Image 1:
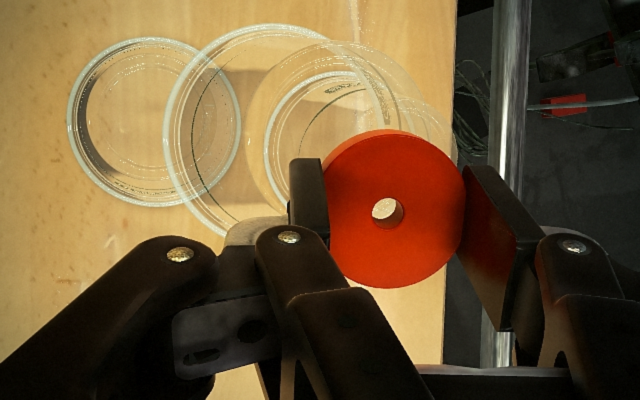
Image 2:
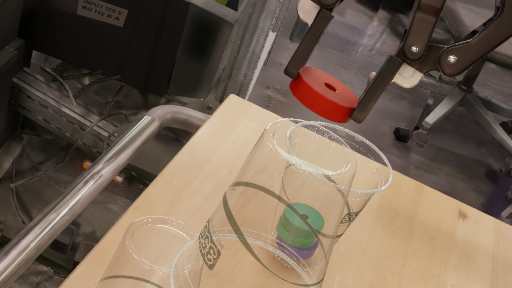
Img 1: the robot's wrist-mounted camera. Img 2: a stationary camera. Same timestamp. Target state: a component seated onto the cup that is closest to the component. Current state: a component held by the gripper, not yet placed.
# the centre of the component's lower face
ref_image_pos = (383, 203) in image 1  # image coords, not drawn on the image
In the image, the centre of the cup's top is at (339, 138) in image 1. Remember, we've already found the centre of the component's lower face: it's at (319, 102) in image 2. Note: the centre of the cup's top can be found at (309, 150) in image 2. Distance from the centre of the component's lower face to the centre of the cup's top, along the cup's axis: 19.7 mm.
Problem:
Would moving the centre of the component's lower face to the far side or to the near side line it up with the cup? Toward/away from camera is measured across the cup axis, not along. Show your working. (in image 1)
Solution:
Image 1: leading end at (383, 203), cup at (339, 138)
Image 2: leading end at (319, 102), cup at (309, 150)
Let g be the gap along the axis, d the offset away from image 1's camera, and s the offset downward in image 1
s ≈ 14.5 mm
In image 1 it looks 11.0 mm out along the axis: 0.25 g + 0.96 d - 0.15 s = 11.0
In image 2 it looks 25.0 mm out along the axis: 0.87 g + 0.09 d + 0.49 s = 25.0
Solving: g = 19.7 mm, d = 8.6 mm
Answer: near side

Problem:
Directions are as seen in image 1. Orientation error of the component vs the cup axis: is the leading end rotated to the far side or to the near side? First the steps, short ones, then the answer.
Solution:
Leading end at (383, 203)
10 mm back along its center line: (390, 213)
If it were straight, that would be at (397, 207)
The difference has a component of 4.7 px to the near side
At about 4.1 px/mm, that's 4.7 / 4.1 = 1.1 mm
Its back end leans asin(1.1 / 10) = 6° that way, so its leading end points to the far side
Answer: far side
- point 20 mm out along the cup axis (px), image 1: (360, 139)
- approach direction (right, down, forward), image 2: [-0.32, 0.79, 0.52]
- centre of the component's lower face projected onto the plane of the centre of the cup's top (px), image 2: (305, 132)
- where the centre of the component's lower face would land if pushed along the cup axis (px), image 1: (361, 196)

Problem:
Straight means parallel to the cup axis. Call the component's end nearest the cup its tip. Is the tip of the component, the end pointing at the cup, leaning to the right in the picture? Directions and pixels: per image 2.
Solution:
No
